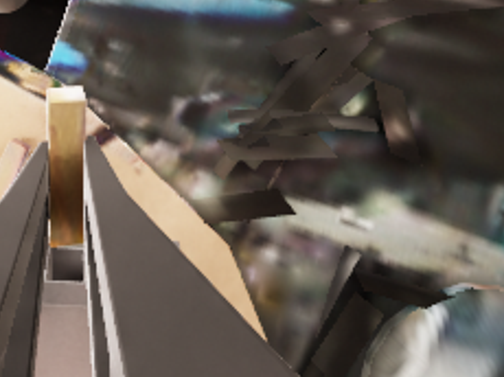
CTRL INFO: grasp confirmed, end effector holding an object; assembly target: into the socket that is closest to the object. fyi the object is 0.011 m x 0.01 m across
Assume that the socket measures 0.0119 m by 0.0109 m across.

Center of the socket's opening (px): (65, 264)
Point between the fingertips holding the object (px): (67, 154)
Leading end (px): (66, 233)

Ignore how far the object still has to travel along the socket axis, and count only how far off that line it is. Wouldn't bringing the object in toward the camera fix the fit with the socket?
Yes

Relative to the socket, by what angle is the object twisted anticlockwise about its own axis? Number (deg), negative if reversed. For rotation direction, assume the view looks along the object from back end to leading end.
10

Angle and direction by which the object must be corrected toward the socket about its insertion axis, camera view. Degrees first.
10° clockwise

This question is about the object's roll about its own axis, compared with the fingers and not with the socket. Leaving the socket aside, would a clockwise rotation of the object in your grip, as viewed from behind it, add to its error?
No

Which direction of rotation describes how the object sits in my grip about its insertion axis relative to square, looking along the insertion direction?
Counterclockwise
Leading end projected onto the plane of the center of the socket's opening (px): (65, 259)
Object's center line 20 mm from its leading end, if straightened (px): (67, 183)

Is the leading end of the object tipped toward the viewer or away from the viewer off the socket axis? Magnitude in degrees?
6° toward

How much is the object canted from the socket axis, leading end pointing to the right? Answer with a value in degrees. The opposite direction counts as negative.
1
